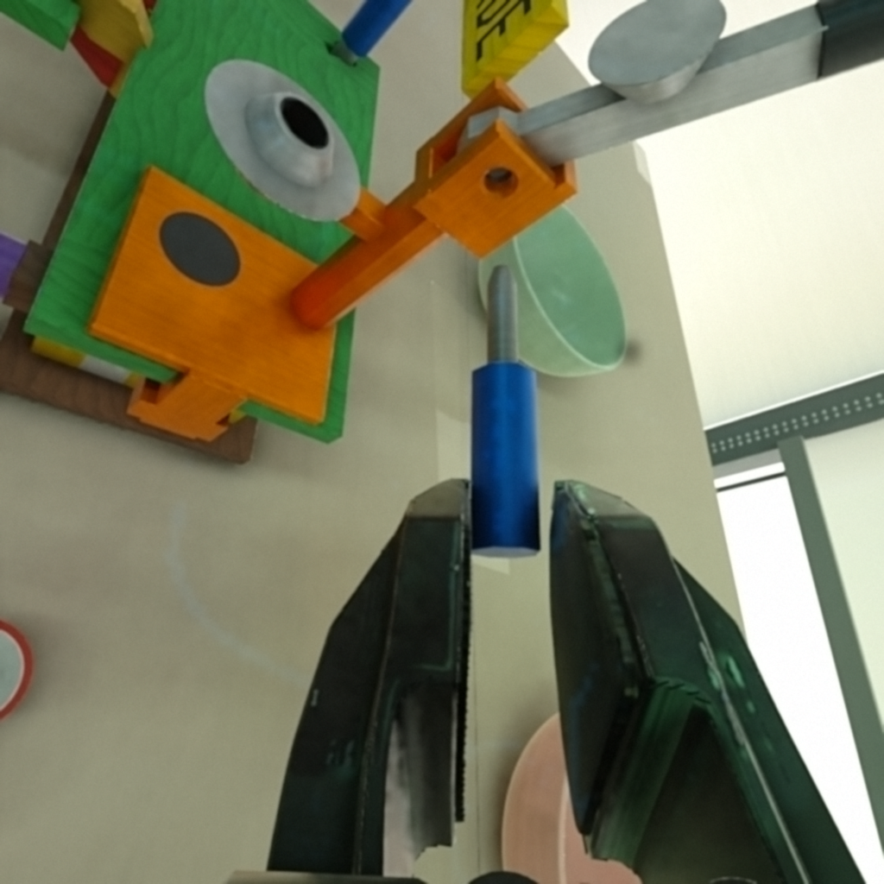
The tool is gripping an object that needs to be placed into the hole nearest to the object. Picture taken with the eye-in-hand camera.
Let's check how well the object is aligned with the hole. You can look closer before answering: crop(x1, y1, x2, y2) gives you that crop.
crop(310, 100, 660, 450)
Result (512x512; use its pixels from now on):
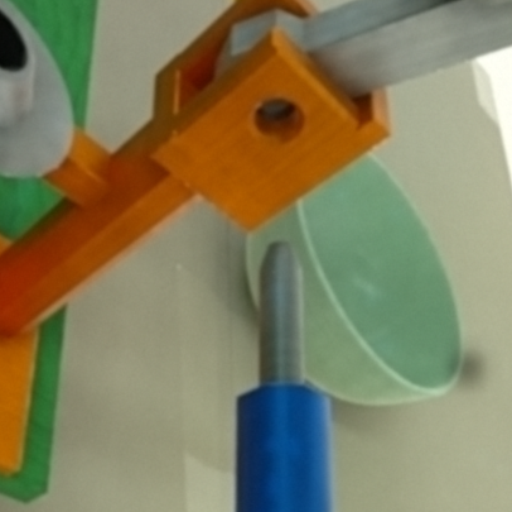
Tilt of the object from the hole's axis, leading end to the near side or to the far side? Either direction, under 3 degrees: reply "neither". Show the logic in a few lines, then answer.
Leading end at (279, 247)
30 mm back along its center line: (281, 442)
If it were straight, that would be at (282, 432)
The difference has a component of 12.0 px to the far side
At about 3.89 px/mm, that's 12.0 / 3.89 = 3.1 mm
Its tail end leans asin(3.1 / 30) = 6° that way, so its leading end points to the near side
Answer: near side
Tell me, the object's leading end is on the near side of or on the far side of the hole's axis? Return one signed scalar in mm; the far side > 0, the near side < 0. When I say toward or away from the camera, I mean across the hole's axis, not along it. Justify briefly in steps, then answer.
Leading end at (279, 247), hole at (276, 121)
Gap along the axis ≈ 18.8 mm
Pushed straight in, it lands at (277, 150)
Its miss has a component of 29.4 px to the far side
Scale that way ≈ 5.51 px/mm
Offset = 29.4 / 5.51 = 5.3 mm
Answer: 5.3
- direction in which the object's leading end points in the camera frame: [0.02, -0.94, 0.33]
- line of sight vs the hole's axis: 41 degrees
